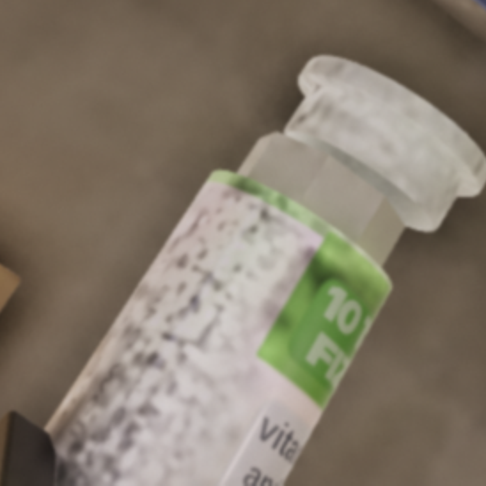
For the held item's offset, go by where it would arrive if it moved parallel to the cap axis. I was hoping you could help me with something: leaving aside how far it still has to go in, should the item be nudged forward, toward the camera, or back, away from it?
back

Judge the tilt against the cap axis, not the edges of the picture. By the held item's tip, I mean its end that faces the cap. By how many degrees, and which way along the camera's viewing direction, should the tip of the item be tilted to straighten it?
3° toward the camera

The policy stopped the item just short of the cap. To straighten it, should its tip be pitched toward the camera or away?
Its tip should be pitched toward the camera.

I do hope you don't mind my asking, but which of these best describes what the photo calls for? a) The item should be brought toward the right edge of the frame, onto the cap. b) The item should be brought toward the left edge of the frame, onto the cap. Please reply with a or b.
a
